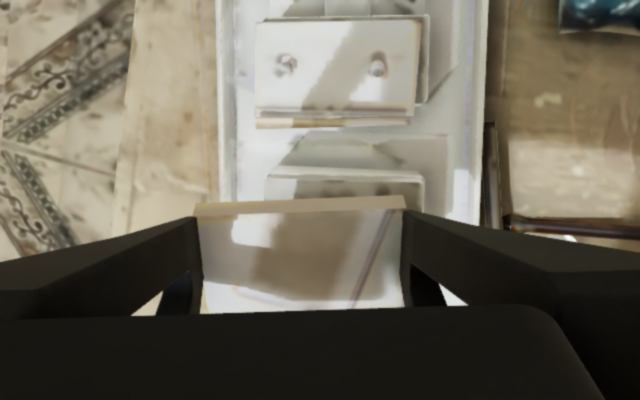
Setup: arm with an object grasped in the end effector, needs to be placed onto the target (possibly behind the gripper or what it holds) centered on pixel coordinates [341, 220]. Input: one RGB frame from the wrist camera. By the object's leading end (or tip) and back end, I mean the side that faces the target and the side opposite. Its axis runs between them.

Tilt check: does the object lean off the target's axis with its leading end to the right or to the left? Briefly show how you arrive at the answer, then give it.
Leading end at (303, 247)
10 mm back along its center line: (303, 274)
If it were straight, that would be at (294, 258)
The difference has a component of 8.6 px to the right
At about 4.45 px/mm, that's 8.6 / 4.45 = 1.9 mm
Its back end leans asin(1.9 / 10) = 11° that way, so its leading end points to the left
So: Left
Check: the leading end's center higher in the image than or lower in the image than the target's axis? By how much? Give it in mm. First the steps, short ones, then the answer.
Leading end at (303, 247), target at (341, 220)
Gap along the axis ≈ 32.3 mm
Pushed straight on, it lands at (326, 220)
Its miss has a component of 0.9 px toward the bottom of the picture
Scale that way ≈ 3.44 px/mm
Offset = 0.9 / 3.44 = 0.3 mm
So: Lower, 0.3 mm
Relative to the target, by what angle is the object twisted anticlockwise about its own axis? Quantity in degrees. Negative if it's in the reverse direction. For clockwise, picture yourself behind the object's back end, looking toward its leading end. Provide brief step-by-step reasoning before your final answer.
Across its leading end, its midline runs from (204, 253) to (401, 242)
Matched to the target, that would run from (204, 251) to (401, 243)
So it's rolled about 1° anticlockwise
So: 1
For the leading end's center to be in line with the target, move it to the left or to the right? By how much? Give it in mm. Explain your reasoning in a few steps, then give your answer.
Leading end at (303, 247), target at (341, 220)
Gap along the axis ≈ 32.3 mm
Pushed straight on, it lands at (326, 220)
Its miss has a component of 15.6 px to the left
Scale that way ≈ 3.47 px/mm
Offset = 15.6 / 3.47 = 4.5 mm
So: Right, 4.5 mm
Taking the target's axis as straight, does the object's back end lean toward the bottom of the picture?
Yes
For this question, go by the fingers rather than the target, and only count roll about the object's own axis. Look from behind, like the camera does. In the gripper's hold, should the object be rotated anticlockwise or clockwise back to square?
It should be rotated clockwise by 2 degrees.
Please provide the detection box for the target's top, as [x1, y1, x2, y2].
[262, 177, 425, 263]
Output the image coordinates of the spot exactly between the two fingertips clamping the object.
(300, 239)
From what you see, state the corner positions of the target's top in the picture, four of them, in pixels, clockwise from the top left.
(262, 177), (425, 181), (423, 263), (263, 255)
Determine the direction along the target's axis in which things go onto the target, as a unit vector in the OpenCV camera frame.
[0.18, -0.17, 0.97]
